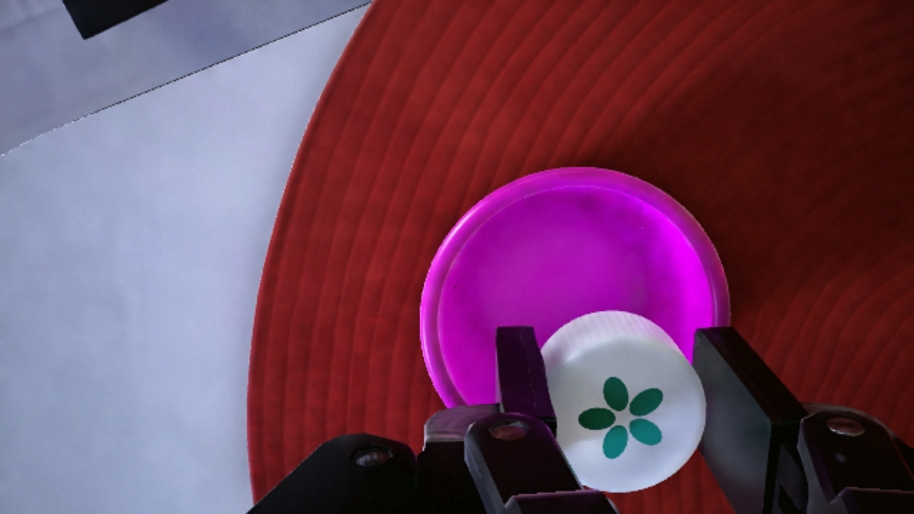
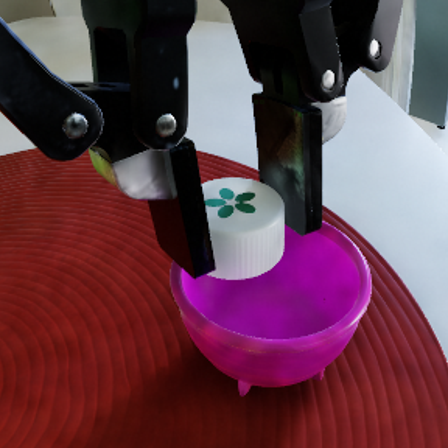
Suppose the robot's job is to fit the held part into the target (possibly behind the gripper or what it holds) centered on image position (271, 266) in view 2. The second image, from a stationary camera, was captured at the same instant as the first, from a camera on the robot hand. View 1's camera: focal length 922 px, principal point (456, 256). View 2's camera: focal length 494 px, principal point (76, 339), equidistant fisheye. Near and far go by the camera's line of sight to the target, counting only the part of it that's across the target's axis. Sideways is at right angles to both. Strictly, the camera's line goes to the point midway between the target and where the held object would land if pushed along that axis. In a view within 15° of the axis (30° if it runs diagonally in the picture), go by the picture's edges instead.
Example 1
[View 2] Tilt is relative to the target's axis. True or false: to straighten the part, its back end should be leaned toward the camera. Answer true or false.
true
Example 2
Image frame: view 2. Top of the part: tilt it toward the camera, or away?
Toward
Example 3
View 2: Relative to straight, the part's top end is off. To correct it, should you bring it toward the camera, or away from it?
toward
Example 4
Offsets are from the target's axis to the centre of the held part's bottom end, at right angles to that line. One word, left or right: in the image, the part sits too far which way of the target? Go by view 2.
left
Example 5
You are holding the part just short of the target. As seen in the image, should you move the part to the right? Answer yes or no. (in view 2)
Yes
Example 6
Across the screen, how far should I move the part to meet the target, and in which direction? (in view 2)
11 mm to the right
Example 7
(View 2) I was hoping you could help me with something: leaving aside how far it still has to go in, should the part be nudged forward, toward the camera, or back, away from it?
forward
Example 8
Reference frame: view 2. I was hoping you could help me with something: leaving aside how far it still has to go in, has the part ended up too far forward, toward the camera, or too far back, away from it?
back
